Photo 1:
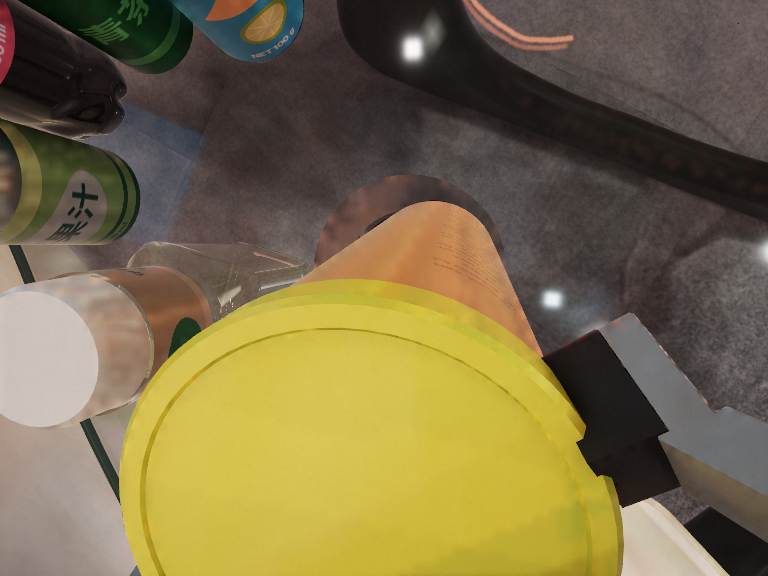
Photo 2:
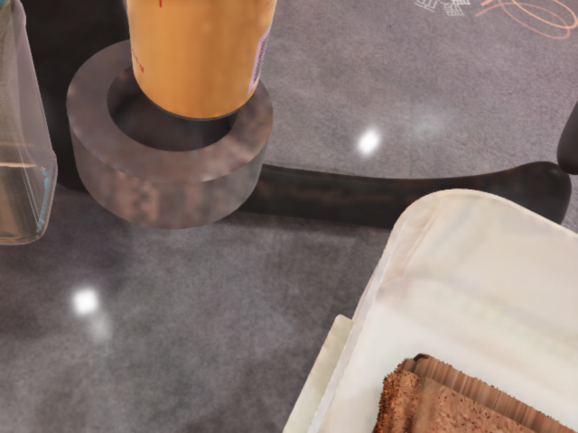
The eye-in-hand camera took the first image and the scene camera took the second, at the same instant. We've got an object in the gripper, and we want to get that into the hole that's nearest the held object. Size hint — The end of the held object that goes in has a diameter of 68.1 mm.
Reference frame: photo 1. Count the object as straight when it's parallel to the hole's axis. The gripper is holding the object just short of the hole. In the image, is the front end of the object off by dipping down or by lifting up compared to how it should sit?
up

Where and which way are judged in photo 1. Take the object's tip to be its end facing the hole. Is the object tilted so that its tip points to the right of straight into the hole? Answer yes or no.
yes

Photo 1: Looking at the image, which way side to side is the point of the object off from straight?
Right

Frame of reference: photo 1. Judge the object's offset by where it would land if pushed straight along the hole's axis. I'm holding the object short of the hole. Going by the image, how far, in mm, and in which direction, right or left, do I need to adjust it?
13.8 mm, left

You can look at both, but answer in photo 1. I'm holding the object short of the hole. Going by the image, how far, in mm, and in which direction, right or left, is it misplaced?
13.8 mm, right

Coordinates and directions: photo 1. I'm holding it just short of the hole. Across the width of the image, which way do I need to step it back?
To the left.

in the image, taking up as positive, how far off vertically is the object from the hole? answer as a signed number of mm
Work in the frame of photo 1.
+5.7 mm

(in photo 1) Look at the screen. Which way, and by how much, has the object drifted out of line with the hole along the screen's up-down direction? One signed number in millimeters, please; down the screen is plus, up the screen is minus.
-5.7 mm
